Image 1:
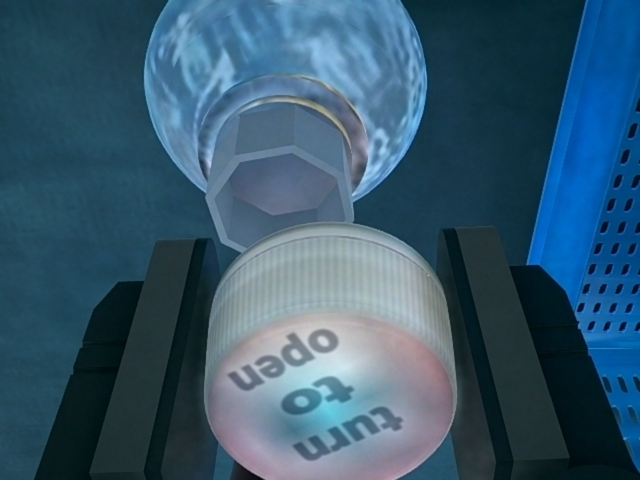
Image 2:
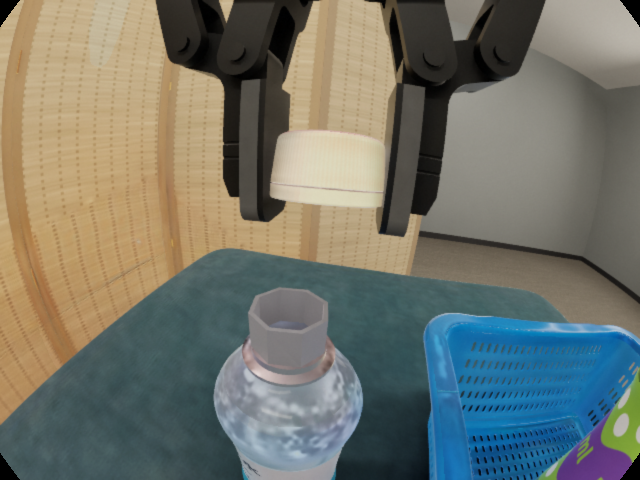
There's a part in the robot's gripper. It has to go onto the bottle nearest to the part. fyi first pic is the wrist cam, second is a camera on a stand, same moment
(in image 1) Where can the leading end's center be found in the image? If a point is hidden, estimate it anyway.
[329, 321]
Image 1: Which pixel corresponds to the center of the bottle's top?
[280, 209]
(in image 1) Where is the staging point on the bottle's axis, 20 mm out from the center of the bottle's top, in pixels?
[276, 286]
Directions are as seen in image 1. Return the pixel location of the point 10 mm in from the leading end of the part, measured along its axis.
[330, 372]
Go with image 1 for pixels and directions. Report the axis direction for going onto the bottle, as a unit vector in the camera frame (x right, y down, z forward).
[-0.01, -0.61, 0.79]
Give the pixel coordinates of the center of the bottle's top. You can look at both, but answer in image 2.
[289, 307]
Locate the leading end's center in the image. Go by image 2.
[326, 199]
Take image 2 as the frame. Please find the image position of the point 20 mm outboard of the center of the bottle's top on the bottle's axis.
[291, 247]
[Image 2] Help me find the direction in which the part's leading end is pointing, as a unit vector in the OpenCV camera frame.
[-0.08, 0.97, 0.24]
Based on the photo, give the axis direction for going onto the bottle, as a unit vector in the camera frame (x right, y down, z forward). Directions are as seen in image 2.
[-0.08, 0.94, 0.34]
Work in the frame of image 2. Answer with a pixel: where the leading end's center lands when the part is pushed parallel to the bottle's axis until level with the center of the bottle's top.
[317, 303]
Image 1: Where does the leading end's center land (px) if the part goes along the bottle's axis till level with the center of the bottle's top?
[325, 181]
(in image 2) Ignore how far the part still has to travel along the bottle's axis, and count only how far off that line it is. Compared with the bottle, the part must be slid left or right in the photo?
Left
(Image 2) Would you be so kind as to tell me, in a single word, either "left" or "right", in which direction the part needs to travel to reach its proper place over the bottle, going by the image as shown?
left
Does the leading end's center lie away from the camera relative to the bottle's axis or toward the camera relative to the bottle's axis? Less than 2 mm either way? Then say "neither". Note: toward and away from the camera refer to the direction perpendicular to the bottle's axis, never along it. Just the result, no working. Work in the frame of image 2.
Away
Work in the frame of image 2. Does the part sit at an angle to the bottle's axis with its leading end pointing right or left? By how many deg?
0.3° left
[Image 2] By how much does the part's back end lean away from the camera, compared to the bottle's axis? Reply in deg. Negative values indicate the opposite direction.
5.8
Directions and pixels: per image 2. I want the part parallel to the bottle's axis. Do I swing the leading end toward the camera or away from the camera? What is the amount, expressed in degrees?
5.8° away
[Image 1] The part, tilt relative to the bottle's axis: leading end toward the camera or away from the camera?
Away
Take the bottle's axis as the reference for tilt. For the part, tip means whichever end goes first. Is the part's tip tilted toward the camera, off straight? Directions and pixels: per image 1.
No.
